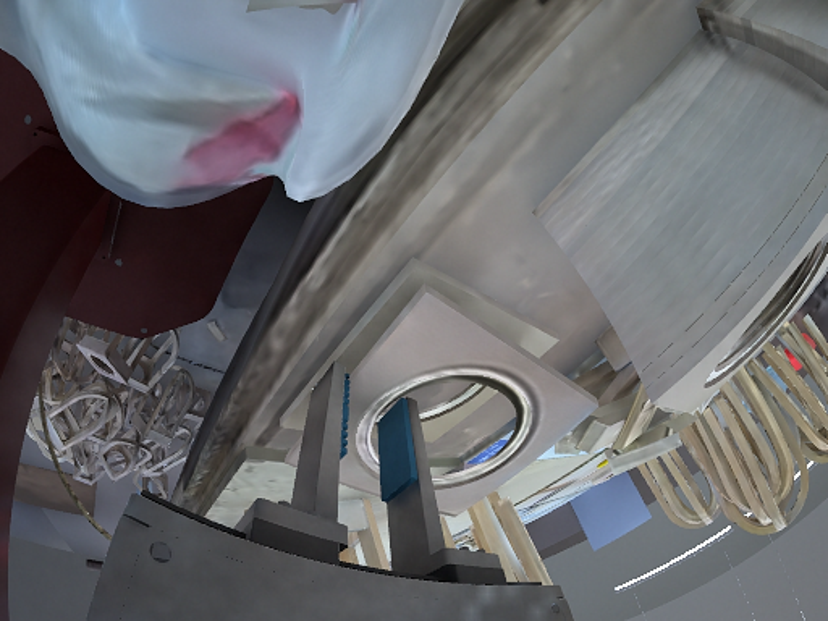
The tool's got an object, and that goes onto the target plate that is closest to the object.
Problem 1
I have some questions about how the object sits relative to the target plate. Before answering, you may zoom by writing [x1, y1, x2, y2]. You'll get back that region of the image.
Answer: [180, 150, 640, 610]
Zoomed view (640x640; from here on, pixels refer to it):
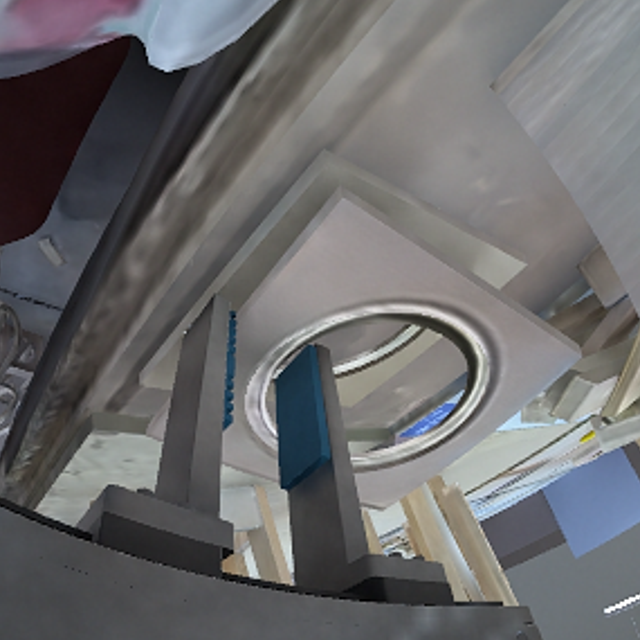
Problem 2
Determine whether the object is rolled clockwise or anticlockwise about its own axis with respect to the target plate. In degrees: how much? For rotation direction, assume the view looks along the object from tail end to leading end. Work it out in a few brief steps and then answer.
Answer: Across its leading end, its midline runs from (277, 473) to (487, 282)
Matched to the target plate, that would run from (277, 472) to (487, 282)
So it's rolled about 0°
Final answer: 0°
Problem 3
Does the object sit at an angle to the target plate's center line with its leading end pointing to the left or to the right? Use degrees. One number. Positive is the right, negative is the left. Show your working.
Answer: Leading end at (368, 395)
10 mm back along its center line: (373, 415)
If it were straight, that would be at (378, 418)
The difference has a component of 3.4 px to the left
At about 2.75 px/mm, that's 3.4 / 2.75 = 1.2 mm
Its tail end leans asin(1.2 / 10) = 7° that way, so its leading end points to the right
Final answer: 7
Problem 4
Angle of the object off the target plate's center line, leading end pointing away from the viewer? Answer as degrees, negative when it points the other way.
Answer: 19
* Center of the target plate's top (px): (344, 327)
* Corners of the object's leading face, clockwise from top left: (340, 185), (579, 345), (382, 502), (147, 425)
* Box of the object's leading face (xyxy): [147, 185, 579, 502]
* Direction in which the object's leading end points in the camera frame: [-0.10, -0.50, 0.86]
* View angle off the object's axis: 50°
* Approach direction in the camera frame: [-0.30, -0.69, 0.66]
